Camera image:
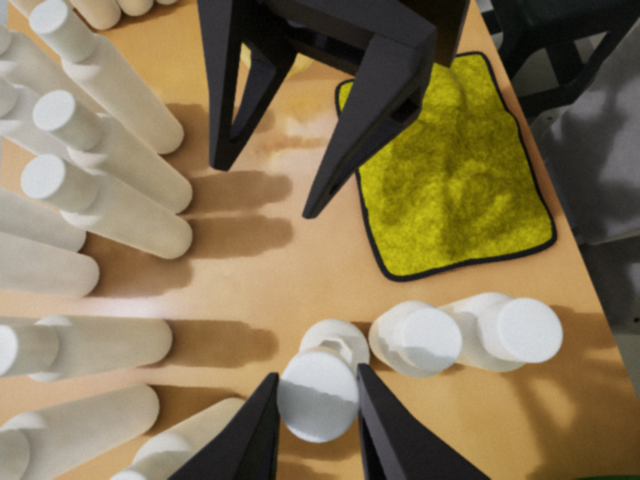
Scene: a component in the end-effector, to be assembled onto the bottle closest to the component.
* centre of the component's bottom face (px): (318, 383)
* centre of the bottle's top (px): (329, 359)
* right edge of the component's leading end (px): (354, 383)
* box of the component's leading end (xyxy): [283, 346, 354, 421]
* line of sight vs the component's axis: 9°
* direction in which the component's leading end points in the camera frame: [0.00, 0.24, 0.97]

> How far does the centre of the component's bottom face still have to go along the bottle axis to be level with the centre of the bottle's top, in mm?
Can't tell exactly from nearly end-on: probably 15 to 32 mm. A side view would settle it.
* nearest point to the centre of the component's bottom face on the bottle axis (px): (324, 366)
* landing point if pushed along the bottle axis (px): (324, 373)

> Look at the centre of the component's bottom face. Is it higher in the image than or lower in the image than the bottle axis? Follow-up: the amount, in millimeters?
6 mm lower

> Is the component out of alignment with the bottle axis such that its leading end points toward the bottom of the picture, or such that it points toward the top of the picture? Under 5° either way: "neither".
neither

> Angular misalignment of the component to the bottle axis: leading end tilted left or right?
left
